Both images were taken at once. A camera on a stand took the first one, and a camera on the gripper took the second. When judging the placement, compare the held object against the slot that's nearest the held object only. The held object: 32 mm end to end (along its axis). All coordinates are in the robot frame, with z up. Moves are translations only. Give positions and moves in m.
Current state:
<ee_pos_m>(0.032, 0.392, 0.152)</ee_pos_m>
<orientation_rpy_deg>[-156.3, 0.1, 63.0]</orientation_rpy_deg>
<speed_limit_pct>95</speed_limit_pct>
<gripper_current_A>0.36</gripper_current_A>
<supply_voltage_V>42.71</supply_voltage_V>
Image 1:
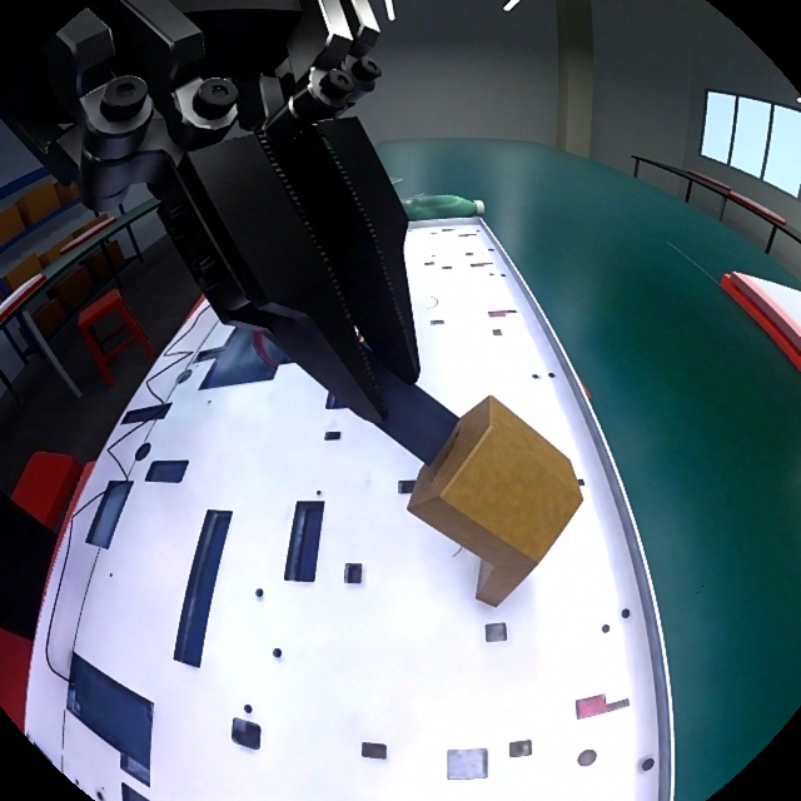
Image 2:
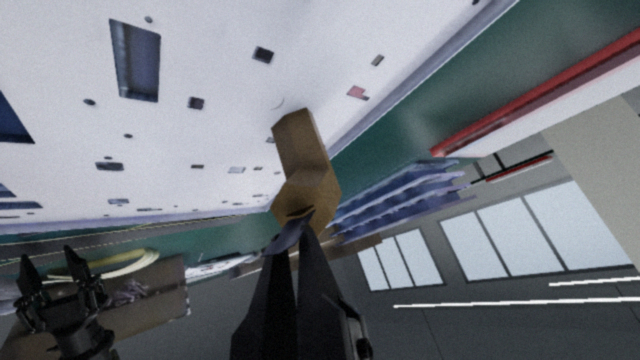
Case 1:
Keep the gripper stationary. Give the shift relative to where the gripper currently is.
(0.000, 0.000, 0.000)
